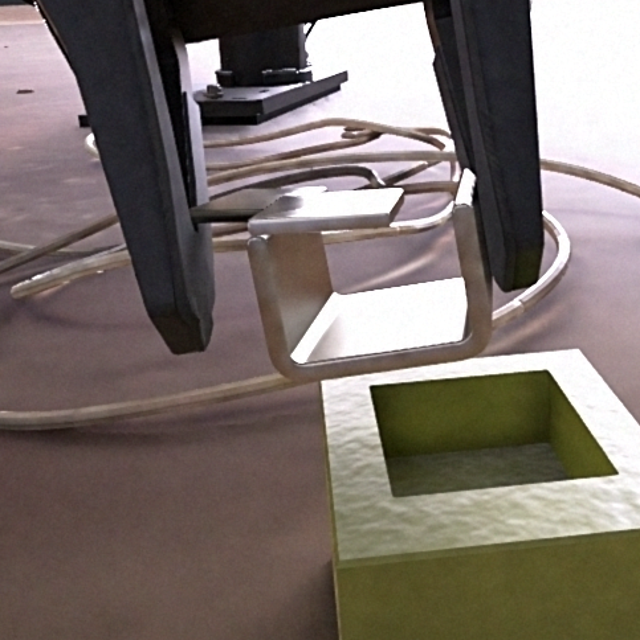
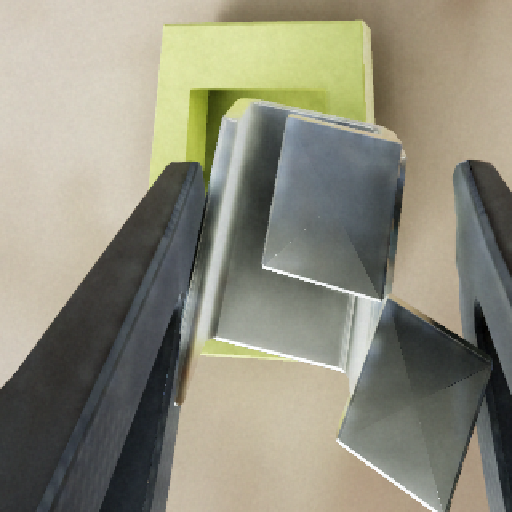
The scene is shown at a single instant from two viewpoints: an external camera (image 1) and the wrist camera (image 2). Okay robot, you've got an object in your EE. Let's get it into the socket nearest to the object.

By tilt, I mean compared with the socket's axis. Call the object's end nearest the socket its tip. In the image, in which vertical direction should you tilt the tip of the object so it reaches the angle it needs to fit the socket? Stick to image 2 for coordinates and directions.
Down

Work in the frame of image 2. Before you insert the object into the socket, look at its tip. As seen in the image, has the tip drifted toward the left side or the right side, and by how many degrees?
The left side, 7 degrees

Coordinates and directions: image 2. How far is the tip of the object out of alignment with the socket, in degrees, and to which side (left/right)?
7 degrees, left

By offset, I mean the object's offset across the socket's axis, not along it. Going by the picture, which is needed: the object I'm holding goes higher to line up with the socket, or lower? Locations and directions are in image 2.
higher

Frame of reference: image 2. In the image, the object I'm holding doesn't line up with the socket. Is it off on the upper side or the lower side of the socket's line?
lower

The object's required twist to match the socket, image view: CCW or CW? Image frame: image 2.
CCW

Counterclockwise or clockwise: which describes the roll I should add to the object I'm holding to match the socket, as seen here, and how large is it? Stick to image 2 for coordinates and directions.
Counterclockwise, 11°.

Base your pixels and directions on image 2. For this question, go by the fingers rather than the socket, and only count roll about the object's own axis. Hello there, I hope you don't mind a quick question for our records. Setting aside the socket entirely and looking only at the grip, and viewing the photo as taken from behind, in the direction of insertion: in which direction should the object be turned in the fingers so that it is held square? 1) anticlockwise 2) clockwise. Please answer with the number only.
1

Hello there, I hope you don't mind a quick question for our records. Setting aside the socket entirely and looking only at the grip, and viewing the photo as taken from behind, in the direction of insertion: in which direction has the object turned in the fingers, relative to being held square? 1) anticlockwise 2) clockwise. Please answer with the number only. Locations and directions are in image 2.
2

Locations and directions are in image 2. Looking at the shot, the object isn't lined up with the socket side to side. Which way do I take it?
Left

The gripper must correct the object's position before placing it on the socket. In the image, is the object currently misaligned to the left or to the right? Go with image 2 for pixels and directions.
To the right

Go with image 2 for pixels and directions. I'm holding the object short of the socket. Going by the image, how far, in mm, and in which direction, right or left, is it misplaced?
10.2 mm, right
